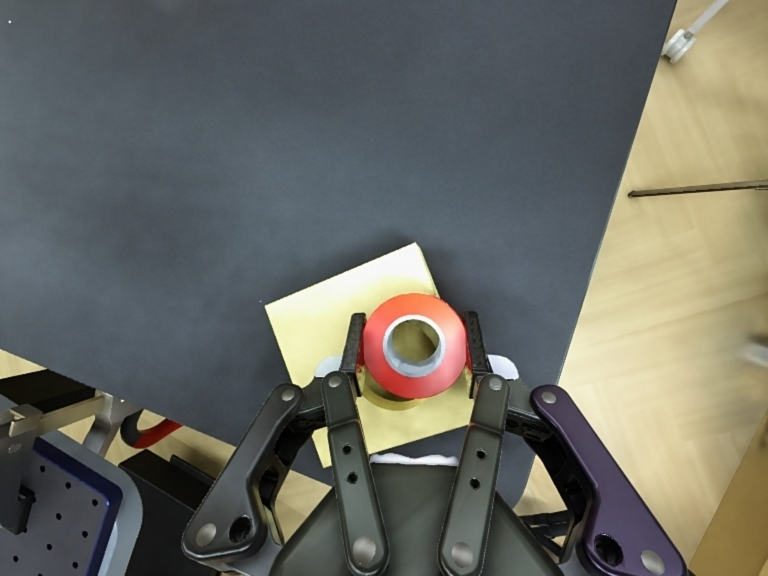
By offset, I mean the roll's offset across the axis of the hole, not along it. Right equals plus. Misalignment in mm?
13.0 mm
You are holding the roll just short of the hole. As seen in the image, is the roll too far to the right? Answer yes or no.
Yes
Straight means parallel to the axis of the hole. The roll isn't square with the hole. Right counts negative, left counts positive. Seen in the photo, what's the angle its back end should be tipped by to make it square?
4°
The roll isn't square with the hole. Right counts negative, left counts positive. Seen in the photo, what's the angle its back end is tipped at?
-4°
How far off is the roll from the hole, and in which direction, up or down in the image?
16.8 mm up
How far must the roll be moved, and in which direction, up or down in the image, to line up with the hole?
16.8 mm down
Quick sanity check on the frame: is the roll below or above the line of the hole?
Above
